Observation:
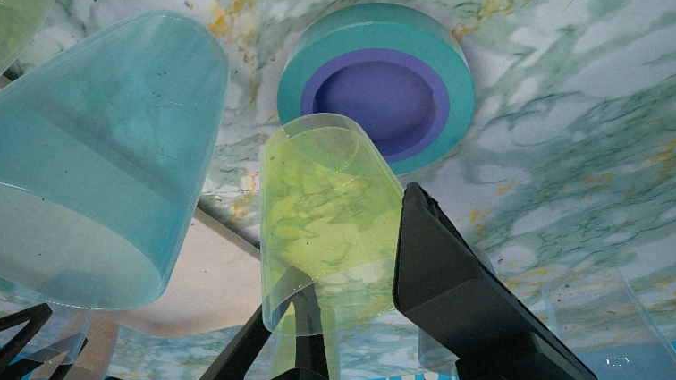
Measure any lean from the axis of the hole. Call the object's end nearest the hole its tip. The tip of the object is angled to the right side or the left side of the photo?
It is angled to the left side.
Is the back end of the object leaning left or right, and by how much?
Right, 20°
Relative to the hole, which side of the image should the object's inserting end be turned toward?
Right
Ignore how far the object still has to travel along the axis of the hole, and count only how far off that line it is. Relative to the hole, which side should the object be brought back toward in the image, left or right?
Right
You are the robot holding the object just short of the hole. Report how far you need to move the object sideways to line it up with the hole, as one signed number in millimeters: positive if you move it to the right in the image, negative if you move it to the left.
+29.3 mm
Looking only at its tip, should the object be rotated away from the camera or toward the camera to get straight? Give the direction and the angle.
Away from the camera, 4°
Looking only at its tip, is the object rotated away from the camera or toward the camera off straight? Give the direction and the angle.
Toward the camera, 4°
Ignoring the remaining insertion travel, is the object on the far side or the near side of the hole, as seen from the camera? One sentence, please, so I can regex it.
It is on the far side.
